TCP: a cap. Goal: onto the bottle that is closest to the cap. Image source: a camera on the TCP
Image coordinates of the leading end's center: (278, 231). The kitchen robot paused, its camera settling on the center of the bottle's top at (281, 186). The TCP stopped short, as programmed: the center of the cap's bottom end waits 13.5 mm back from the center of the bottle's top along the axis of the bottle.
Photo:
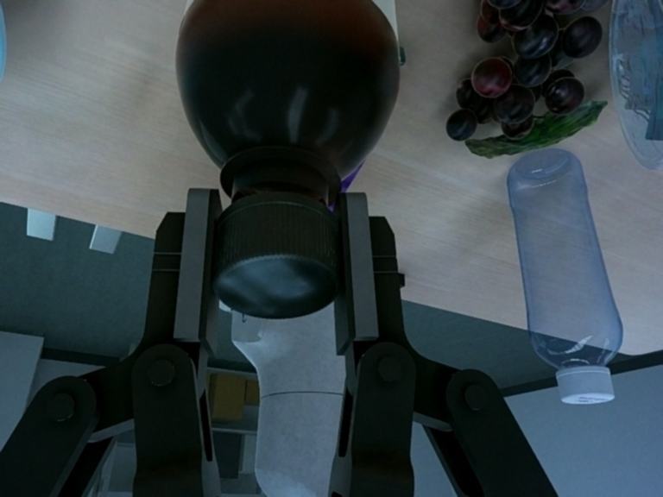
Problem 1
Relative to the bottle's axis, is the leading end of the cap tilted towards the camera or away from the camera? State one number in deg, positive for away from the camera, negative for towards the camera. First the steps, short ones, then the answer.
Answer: Leading end at (278, 231)
10 mm back along its center line: (278, 264)
If it were straight, that would be at (275, 267)
The difference has a component of 2.7 px towards the camera
At about 1.71 px/mm, that's 2.7 / 1.71 = 1.6 mm
Its tail end leans asin(1.6 / 10) = 9° that way, so its leading end points away from the camera
Answer: 9

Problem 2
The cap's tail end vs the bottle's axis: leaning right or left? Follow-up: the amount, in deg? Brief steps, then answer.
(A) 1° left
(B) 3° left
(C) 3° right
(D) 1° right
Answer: Leading end at (278, 231)
10 mm back along its center line: (278, 264)
If it were straight, that would be at (275, 267)
The difference has a component of 2.2 px right
At about 4.15 px/mm, that's 2.2 / 4.15 = 0.5 mm
Its tail end leans asin(0.5 / 10) = 3° that way, so its leading end points left
Answer: C

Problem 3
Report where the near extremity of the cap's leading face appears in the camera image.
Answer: (281, 191)

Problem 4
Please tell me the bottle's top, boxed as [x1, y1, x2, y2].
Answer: [219, 148, 342, 217]

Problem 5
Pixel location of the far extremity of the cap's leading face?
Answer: (276, 265)

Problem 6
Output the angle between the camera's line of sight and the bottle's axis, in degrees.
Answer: 57

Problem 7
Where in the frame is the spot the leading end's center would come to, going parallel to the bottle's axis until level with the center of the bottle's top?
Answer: (281, 187)
